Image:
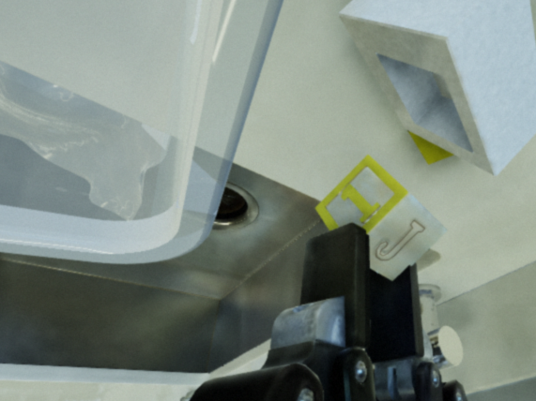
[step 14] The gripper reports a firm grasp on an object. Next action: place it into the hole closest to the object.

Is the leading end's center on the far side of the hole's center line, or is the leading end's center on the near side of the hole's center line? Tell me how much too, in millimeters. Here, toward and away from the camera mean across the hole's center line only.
far side, 9.9 mm

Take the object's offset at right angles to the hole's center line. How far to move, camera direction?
9.9 mm toward the camera.

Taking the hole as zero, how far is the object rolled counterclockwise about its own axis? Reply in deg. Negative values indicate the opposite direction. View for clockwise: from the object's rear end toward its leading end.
3

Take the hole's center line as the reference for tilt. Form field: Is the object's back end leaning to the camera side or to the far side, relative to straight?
The back end leans 9° to the far side.

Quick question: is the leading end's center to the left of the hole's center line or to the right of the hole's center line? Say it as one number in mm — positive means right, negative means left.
18.0

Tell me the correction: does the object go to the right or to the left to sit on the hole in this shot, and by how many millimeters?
To the left, 18.0 millimeters

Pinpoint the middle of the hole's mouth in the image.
[425, 104]

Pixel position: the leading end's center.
[408, 192]

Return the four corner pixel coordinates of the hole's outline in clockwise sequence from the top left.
[375, 52], [442, 74], [474, 153], [414, 124]

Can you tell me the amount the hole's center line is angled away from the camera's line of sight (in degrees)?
69 degrees

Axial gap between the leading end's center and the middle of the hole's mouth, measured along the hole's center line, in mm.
25.5 mm

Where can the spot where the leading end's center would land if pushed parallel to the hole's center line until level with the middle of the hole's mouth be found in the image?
[453, 145]

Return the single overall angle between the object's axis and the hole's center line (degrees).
9 degrees
